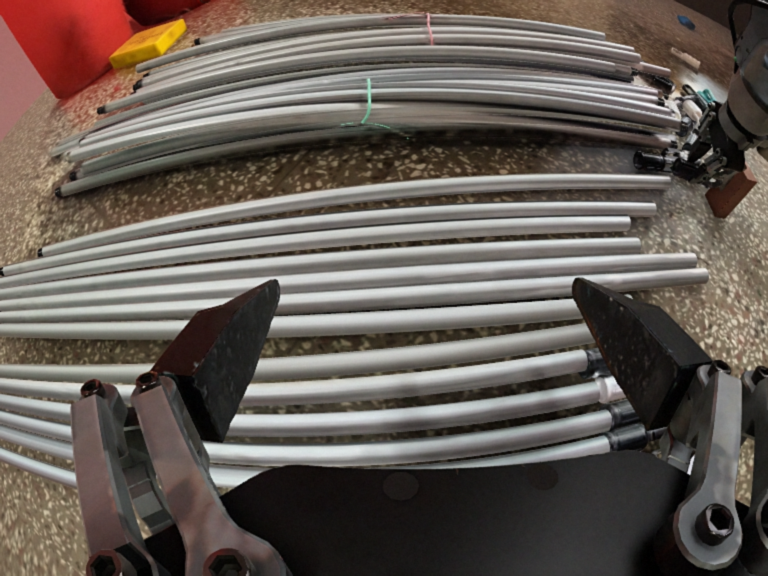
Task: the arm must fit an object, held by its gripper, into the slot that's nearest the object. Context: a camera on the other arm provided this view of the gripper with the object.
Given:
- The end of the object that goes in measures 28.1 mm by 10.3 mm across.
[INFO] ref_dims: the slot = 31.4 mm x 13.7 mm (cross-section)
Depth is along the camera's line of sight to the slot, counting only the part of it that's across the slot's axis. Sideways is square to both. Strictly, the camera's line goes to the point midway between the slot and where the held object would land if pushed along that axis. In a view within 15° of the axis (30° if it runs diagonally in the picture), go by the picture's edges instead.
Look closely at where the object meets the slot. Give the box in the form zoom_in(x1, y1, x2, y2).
zoom_in(660, 140, 760, 240)
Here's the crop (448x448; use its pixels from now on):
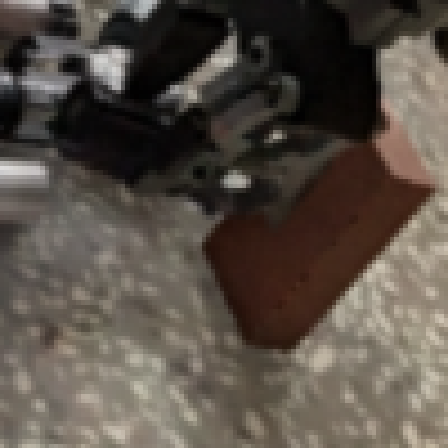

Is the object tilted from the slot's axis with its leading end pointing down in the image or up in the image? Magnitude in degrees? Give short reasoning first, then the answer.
Leading end at (266, 193)
50 mm back along its center line: (154, 145)
If it were straight, that would be at (167, 170)
The difference has a component of 22.2 px up in the image
At about 3.11 px/mm, that's 22.2 / 3.11 = 7.1 mm
Its back end leans asin(7.1 / 50) = 8° that way, so its leading end points down in the image
Answer: Down, 8°

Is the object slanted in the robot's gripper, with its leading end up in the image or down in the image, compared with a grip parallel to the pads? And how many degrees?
Down, 5°

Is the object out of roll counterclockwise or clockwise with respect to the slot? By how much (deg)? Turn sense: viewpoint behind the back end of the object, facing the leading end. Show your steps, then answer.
Across its leading end, its midline runs from (265, 180) to (267, 207)
Matched to the slot, that would run from (262, 183) to (270, 204)
So it's rolled about 18° clockwise
Answer: Clockwise, 18°

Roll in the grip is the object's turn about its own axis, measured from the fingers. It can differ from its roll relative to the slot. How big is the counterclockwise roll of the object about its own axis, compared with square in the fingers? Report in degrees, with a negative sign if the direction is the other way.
2

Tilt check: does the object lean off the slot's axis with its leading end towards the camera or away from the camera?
Towards

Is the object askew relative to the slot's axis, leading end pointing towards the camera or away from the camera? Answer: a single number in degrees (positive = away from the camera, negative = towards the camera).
-11

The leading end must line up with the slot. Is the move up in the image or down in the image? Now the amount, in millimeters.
Up, 7.0 mm

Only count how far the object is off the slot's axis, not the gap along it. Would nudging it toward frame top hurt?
No
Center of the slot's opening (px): (292, 179)
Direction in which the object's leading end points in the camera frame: [0.96, 0.23, -0.19]
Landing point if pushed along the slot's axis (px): (294, 200)
